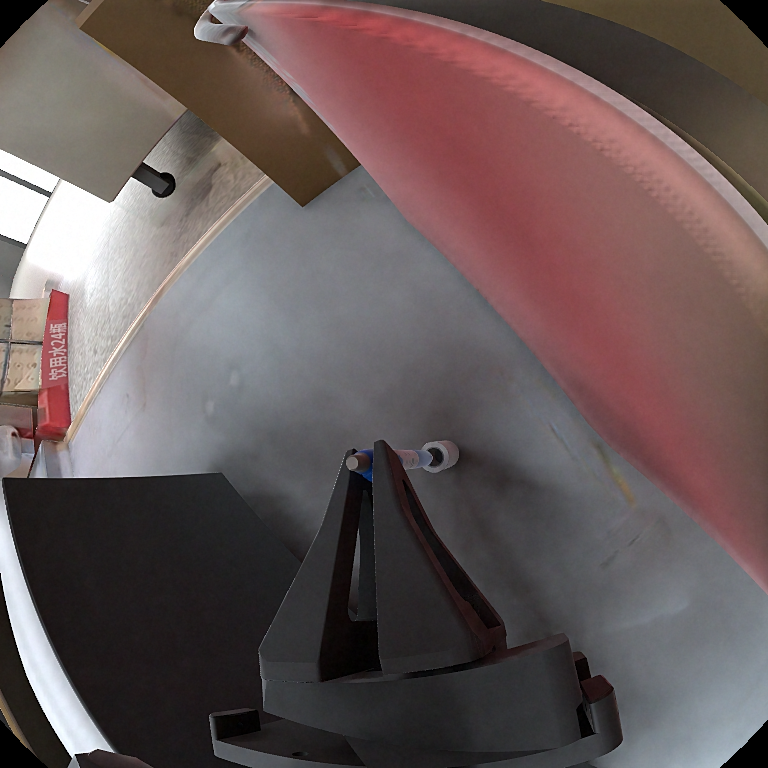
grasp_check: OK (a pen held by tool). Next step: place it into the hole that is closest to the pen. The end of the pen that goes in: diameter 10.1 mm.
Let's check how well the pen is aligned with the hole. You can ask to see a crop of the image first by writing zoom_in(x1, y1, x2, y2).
zoom_in(380, 410, 480, 510)
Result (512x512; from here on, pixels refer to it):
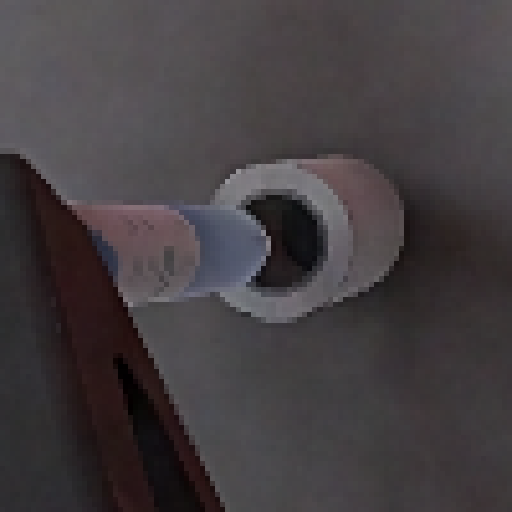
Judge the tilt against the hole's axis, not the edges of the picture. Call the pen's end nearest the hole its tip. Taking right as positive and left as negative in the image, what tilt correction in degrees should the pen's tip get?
5°
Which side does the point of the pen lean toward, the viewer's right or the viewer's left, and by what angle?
The viewer's left, 5°
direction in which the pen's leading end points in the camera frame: [0.30, 0.19, 0.94]
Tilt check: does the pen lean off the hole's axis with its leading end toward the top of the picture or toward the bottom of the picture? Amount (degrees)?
down, 3°
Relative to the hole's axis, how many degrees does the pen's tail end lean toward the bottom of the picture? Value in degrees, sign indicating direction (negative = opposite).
-3
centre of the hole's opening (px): (275, 242)
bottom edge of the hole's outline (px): (275, 289)
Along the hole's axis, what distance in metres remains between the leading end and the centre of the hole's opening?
Hard to tell from nearly end-on: probably 0.0000 to 0.0130 m. A side view would help.
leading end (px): (255, 245)
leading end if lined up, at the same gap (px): (269, 243)
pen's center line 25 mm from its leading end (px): (219, 248)
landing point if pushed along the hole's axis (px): (261, 243)
